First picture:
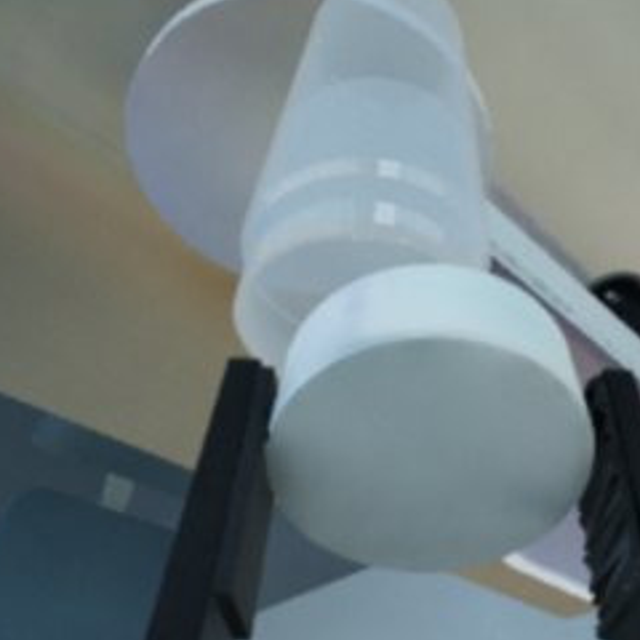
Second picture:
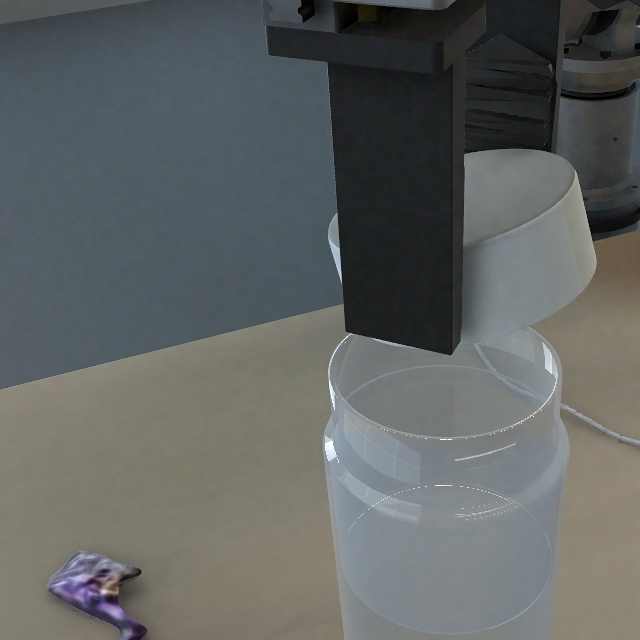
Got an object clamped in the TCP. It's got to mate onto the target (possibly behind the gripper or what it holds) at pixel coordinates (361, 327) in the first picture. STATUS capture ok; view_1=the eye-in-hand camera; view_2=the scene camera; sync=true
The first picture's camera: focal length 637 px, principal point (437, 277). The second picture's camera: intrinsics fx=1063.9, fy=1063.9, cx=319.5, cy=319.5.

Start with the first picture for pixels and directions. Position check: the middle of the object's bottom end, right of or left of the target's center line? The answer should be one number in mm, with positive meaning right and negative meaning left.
17

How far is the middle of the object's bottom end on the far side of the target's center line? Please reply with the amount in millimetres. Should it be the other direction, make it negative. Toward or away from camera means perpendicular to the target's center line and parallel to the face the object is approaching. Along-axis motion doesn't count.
2

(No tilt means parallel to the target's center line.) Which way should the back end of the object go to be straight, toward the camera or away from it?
Away from the camera, by 15°.
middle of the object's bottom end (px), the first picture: (429, 387)
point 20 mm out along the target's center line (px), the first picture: (356, 391)
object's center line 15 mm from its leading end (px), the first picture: (431, 431)
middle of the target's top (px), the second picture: (443, 366)
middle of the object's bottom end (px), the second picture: (471, 284)
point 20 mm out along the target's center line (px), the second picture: (444, 305)
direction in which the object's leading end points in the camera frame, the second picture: [0.28, 0.86, 0.43]
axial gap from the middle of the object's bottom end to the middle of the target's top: 17 mm
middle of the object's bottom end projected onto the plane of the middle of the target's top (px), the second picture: (469, 335)
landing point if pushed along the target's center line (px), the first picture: (428, 333)
